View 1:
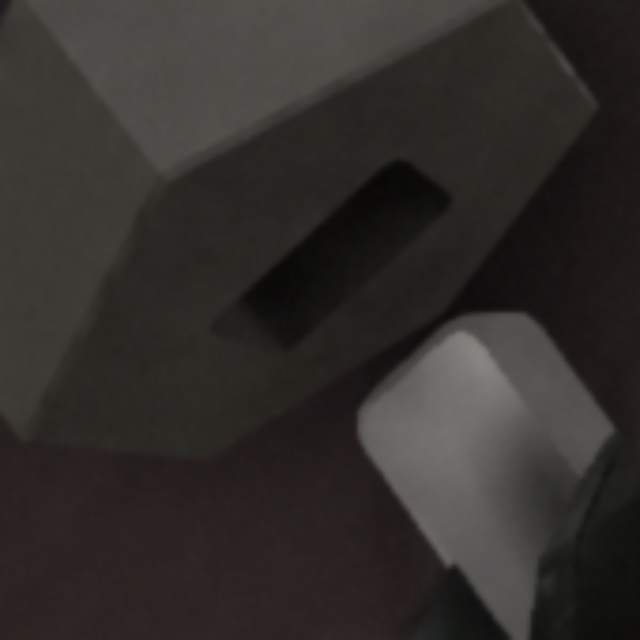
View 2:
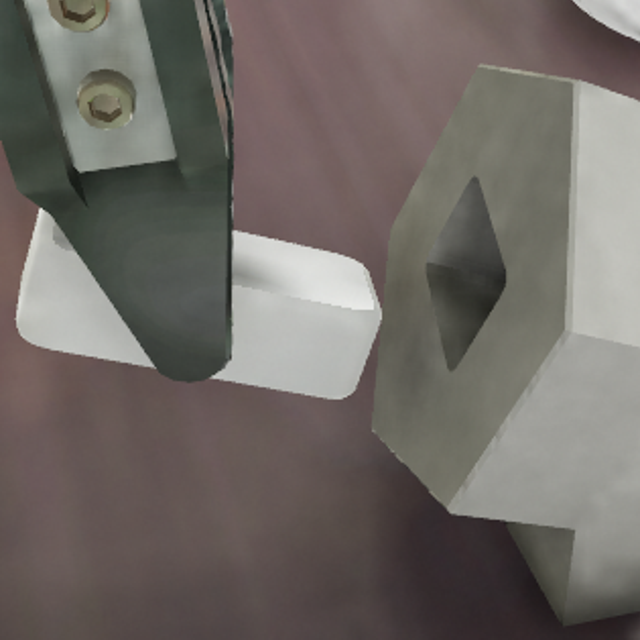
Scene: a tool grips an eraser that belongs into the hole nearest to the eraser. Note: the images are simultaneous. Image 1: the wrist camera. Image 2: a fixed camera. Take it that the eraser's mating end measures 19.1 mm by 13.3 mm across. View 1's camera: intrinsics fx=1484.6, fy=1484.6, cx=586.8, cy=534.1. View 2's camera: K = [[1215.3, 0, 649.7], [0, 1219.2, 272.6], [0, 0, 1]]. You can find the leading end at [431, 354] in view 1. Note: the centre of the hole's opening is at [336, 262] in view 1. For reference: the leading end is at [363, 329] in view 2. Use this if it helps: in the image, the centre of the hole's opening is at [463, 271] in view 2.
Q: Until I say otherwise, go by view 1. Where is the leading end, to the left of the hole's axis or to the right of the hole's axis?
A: right
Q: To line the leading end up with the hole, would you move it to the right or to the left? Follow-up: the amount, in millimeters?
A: left, 1.7 mm
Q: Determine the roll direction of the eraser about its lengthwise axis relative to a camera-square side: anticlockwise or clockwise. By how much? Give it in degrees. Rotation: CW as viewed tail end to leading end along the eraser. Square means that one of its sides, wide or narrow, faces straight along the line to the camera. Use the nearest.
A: anticlockwise, 25°
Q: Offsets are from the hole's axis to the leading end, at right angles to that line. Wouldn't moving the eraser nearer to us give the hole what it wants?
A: Yes
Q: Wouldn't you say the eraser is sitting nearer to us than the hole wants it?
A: No
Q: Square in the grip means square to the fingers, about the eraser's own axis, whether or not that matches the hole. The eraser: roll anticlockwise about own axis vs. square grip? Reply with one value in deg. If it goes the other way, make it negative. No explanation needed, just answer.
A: 6
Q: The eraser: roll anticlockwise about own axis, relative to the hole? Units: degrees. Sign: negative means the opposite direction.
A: 14
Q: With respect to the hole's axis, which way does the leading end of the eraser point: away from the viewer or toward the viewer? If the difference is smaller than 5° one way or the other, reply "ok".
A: ok
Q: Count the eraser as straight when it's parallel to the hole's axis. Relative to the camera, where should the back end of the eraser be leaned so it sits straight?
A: Toward the camera
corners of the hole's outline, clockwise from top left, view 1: [201, 331], [397, 153], [458, 200], [284, 356]
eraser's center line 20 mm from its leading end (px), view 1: [545, 514]
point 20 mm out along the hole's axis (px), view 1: [466, 428]
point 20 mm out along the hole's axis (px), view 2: [319, 236]
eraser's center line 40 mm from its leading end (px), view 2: [44, 265]
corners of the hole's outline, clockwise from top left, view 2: [475, 169], [509, 282], [449, 378], [423, 262]
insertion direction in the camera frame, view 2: [0.82, 0.22, 0.53]
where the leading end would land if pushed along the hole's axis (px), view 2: [418, 341]
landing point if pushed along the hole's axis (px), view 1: [383, 293]
